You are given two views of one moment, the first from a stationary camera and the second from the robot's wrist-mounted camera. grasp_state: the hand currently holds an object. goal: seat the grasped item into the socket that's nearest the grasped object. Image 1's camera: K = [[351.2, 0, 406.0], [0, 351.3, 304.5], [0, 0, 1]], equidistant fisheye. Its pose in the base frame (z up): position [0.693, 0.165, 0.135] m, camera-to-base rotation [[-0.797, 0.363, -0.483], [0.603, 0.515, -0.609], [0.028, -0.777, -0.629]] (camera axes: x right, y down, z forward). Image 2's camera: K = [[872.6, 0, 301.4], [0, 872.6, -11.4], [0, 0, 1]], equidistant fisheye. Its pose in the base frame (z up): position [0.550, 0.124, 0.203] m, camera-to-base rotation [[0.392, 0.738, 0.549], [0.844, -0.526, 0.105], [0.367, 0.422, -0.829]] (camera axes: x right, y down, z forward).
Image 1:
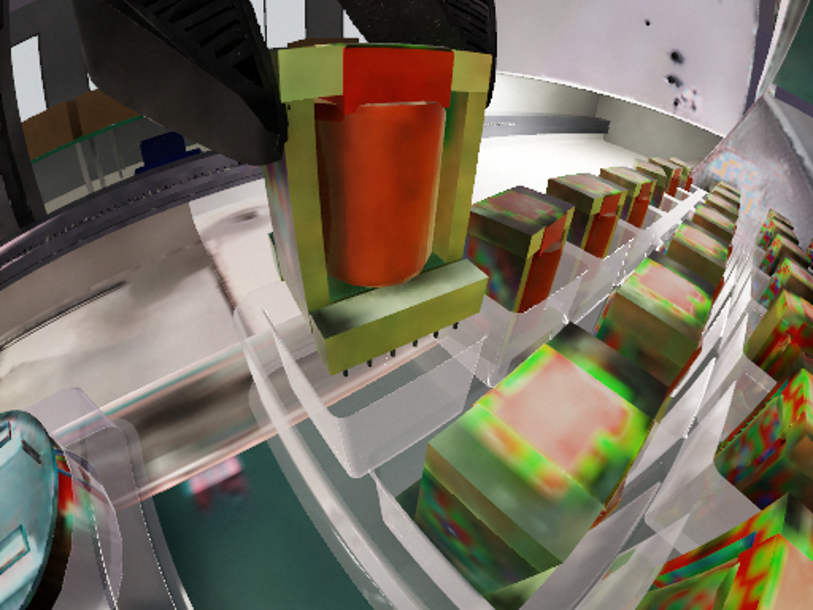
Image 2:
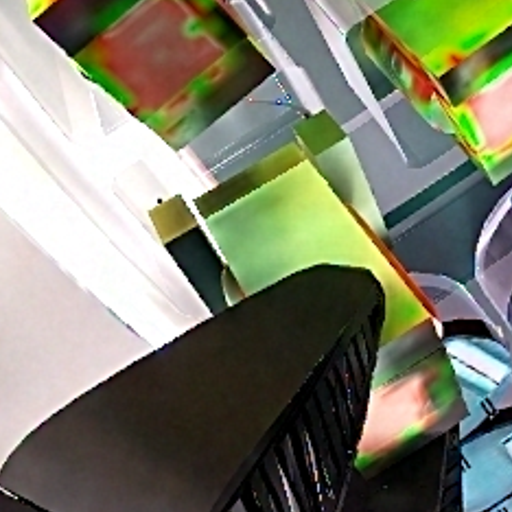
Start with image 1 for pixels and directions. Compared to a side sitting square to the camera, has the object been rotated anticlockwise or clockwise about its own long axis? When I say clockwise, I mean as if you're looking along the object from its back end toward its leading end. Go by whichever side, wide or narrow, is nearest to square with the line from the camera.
anticlockwise
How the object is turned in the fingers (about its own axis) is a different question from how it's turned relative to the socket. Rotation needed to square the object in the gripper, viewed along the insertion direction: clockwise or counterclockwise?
Counterclockwise
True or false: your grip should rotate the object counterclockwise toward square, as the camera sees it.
True
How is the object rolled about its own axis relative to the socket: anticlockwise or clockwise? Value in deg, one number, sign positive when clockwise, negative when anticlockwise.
+5
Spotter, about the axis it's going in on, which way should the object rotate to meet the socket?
Counterclockwise
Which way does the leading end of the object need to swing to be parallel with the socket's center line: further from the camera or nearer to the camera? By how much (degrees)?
3° nearer
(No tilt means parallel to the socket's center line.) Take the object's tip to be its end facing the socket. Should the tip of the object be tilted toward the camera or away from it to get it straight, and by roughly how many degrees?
Toward the camera, 3°
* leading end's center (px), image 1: [368, 304]
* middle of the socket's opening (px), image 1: [369, 316]
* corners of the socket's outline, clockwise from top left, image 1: [258, 303], [391, 252], [495, 330], [334, 423]
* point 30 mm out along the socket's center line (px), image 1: [364, 189]
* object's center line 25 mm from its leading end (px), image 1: [367, 200]
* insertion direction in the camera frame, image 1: [-0.03, 0.78, 0.63]
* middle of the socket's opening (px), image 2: [251, 191]
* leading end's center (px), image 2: [257, 201]
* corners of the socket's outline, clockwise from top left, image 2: [105, 181], [299, 60], [377, 196], [210, 300]
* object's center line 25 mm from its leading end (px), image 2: [315, 289]
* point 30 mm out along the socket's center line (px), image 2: [311, 300]
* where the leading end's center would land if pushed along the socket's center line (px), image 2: [251, 190]
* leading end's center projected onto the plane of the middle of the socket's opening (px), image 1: [369, 316]
